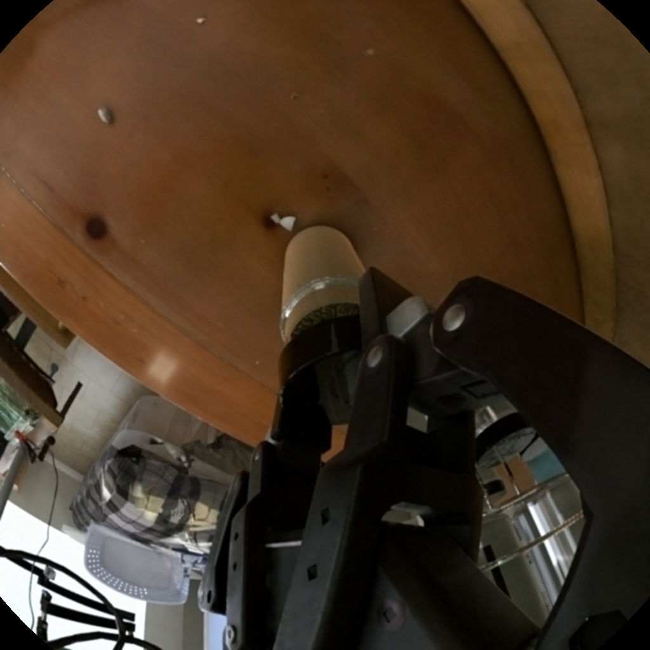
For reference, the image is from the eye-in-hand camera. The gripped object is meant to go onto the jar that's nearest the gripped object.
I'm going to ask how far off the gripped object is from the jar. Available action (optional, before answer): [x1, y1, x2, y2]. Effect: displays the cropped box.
[250, 270, 440, 460]
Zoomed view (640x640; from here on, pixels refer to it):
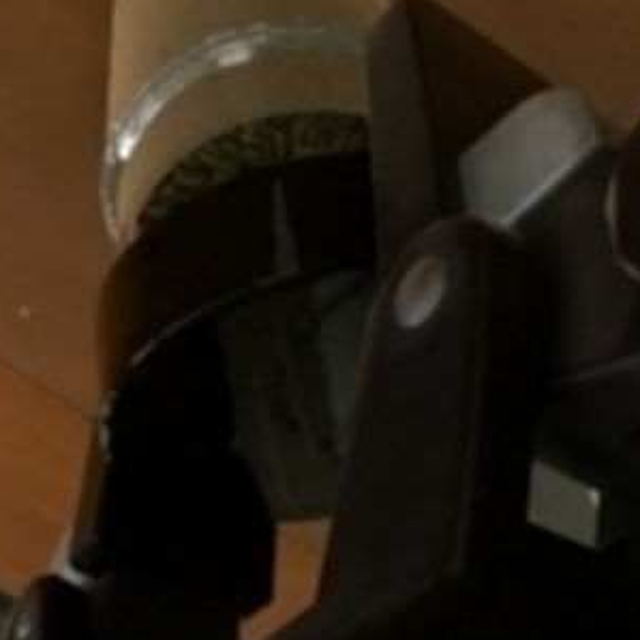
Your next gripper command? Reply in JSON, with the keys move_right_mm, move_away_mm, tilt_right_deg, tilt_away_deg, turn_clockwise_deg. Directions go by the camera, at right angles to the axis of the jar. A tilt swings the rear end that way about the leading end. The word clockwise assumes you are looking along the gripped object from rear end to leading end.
{"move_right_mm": -0.3, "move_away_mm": 0.2, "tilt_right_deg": -1, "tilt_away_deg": -11, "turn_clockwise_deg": 0}
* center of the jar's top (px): (301, 260)
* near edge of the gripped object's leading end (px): (283, 158)
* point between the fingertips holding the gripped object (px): (319, 204)
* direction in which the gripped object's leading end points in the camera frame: [-0.15, -0.69, 0.70]
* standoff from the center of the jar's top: 9.1 mm
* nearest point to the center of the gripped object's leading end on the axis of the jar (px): (314, 316)
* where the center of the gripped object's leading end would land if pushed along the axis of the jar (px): (304, 258)
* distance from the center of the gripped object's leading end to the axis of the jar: 0.4 mm
